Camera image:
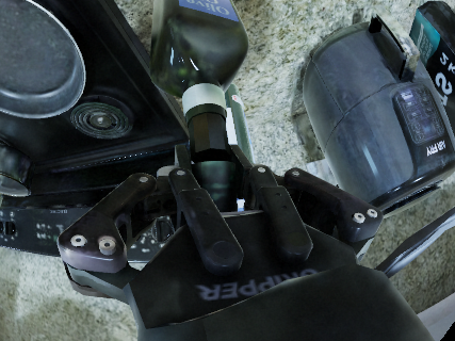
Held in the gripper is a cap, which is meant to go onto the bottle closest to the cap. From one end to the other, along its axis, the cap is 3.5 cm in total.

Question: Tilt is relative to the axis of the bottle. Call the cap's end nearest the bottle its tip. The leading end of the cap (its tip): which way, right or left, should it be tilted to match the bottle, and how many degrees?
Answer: Left, 2.4°
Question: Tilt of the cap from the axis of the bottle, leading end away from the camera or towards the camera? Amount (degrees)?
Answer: 13.0° towards
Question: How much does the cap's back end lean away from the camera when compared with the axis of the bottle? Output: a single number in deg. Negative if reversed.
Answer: +13.0
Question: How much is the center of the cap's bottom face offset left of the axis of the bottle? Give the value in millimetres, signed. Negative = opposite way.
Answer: +0.5
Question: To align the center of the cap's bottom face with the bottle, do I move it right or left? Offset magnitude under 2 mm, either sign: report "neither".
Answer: neither
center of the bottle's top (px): (210, 158)
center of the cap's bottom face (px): (210, 166)
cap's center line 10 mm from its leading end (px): (211, 182)
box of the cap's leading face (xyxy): [186, 160, 235, 171]
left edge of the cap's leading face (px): (186, 168)
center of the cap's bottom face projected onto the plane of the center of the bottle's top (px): (209, 158)
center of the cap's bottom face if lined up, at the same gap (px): (211, 166)
